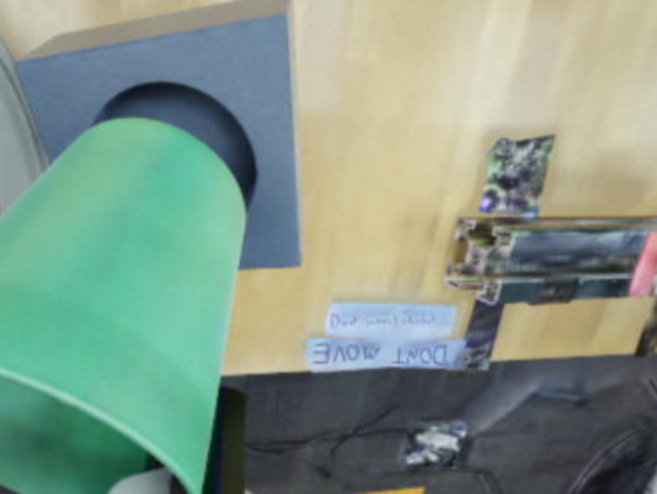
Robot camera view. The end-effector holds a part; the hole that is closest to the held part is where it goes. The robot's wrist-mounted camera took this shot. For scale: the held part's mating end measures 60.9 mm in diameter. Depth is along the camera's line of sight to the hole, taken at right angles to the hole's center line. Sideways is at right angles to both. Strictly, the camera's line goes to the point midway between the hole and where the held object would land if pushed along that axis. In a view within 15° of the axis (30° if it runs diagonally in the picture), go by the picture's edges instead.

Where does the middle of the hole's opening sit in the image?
(168, 174)
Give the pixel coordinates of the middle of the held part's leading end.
(154, 201)
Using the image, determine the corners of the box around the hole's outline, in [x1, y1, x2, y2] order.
[84, 82, 256, 248]
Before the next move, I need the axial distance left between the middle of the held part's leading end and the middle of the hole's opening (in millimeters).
28.1 mm
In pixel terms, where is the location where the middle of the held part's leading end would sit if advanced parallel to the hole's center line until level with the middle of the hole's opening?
(174, 162)
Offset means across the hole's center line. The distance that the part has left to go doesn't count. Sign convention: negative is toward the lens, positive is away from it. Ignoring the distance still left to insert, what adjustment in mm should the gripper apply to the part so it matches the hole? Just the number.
5.0
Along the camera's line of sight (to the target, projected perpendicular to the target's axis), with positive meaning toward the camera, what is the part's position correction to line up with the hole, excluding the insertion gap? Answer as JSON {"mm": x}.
{"mm": -5.0}
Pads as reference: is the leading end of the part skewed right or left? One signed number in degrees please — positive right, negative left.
8.0
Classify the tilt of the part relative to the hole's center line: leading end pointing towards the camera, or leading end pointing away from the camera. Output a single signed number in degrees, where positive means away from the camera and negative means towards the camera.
-12.2
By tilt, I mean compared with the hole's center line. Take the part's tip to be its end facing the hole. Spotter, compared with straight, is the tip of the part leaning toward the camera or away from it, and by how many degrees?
Toward the camera, 12.2°
